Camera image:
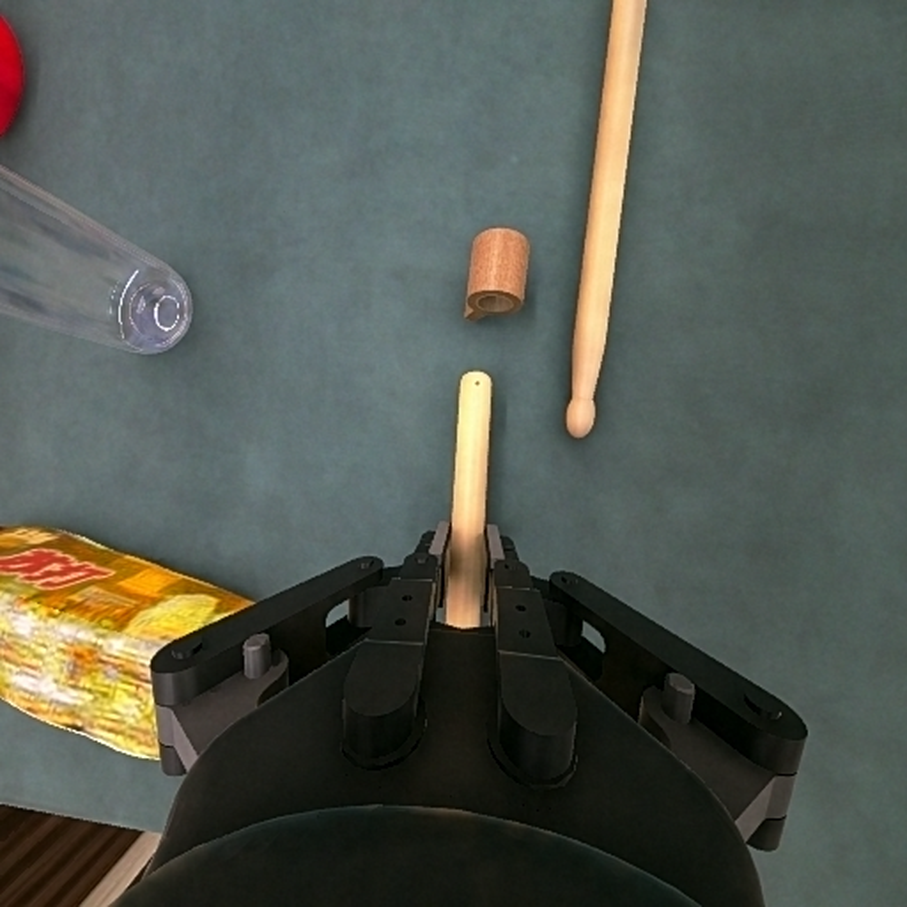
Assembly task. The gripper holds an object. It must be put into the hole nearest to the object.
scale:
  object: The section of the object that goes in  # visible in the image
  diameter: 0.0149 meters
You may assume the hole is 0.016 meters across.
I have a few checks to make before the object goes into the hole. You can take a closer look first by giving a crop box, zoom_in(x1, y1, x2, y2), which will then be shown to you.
zoom_in(390, 210, 610, 430)
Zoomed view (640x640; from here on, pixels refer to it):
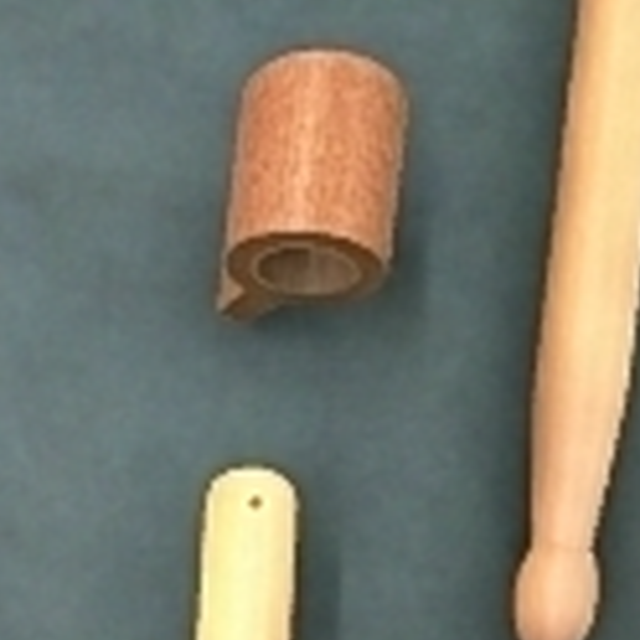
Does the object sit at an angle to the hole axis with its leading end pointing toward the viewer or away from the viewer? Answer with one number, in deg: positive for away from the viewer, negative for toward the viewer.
+6
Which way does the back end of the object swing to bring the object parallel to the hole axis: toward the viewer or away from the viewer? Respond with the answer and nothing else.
away
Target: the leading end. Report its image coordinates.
(253, 472)
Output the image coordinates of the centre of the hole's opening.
(304, 271)
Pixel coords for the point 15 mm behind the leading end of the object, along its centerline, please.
(248, 561)
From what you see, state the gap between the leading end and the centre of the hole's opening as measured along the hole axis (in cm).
3.3 cm
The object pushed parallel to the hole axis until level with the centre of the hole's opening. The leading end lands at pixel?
(276, 273)
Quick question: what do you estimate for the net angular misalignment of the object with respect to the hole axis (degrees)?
7 degrees
